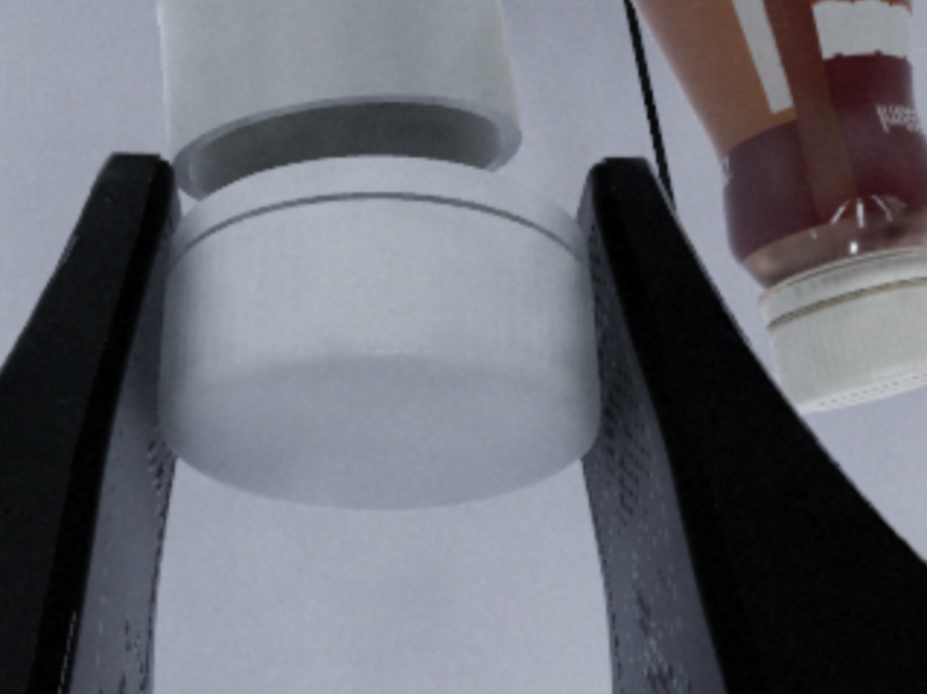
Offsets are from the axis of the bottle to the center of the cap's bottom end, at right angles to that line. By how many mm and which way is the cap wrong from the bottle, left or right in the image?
1.6 mm right
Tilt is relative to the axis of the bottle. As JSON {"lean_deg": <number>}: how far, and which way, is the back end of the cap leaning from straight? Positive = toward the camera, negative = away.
{"lean_deg": 15.0}
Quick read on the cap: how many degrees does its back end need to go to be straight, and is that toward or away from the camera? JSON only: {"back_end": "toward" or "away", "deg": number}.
{"back_end": "away", "deg": 15.0}
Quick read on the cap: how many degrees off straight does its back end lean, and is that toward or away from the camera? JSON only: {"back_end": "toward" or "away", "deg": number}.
{"back_end": "toward", "deg": 15.0}
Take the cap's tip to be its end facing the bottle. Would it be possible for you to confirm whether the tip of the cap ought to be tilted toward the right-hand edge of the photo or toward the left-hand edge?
It ought to be tilted toward the left-hand edge.
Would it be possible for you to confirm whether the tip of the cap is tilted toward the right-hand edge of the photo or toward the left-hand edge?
It is tilted toward the right-hand edge.
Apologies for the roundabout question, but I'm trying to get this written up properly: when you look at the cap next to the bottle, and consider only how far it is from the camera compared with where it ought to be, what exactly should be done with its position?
Move it closer to the camera
